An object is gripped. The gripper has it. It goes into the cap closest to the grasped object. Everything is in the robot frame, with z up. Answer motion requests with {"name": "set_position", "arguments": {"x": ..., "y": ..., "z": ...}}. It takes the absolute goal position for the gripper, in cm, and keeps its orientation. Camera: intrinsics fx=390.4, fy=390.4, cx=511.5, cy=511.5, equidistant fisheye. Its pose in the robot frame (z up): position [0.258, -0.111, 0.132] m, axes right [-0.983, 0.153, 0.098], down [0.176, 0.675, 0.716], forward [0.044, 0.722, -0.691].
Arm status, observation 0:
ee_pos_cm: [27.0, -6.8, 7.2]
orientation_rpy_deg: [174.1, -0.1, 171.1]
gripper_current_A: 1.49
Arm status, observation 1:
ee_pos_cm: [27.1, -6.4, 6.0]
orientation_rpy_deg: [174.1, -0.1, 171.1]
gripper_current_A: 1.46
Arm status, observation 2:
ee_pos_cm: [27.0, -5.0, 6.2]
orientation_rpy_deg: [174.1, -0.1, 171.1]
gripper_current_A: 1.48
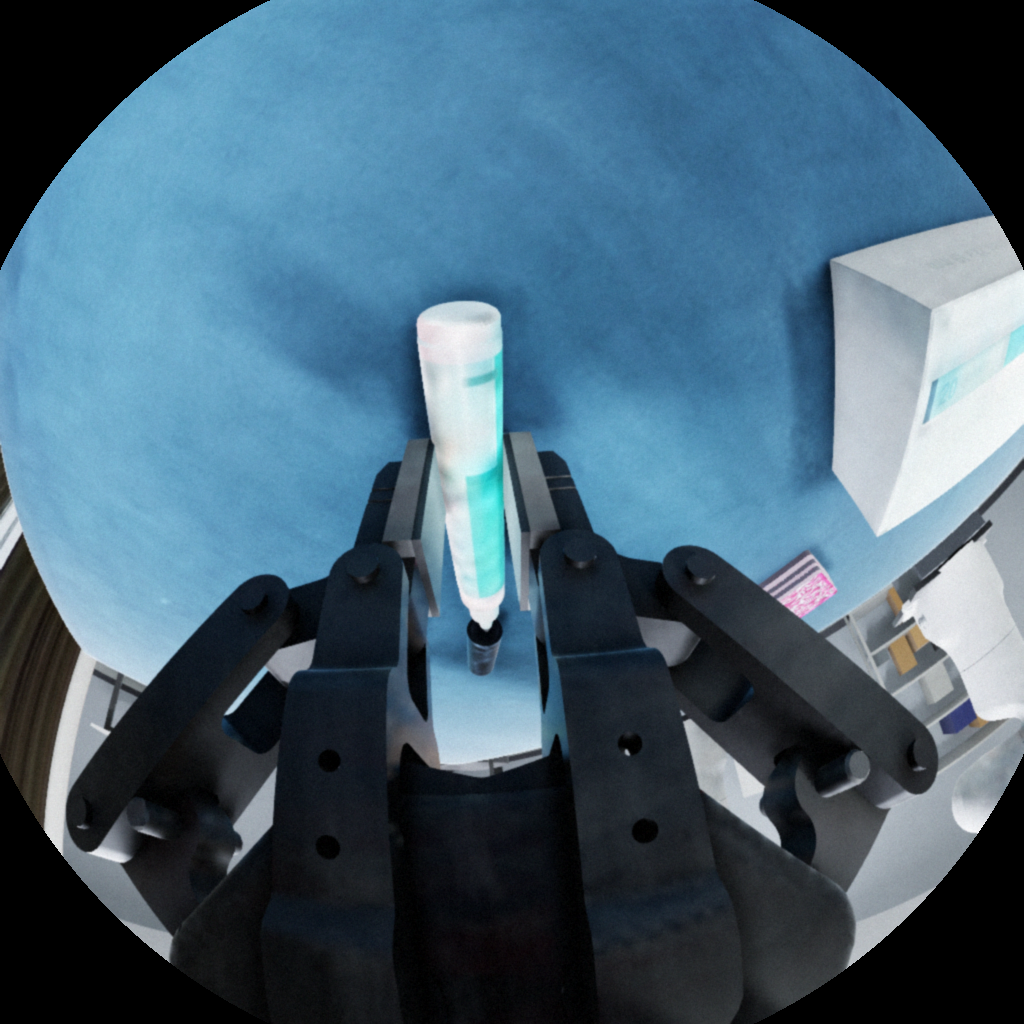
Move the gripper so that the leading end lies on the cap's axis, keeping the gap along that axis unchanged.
{"name": "set_position", "arguments": {"x": 27.0, "y": -5.0, "z": 6.0}}
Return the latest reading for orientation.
[174.1, -0.1, 171.1]
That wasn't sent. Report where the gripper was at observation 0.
[27.0, -6.8, 7.2]
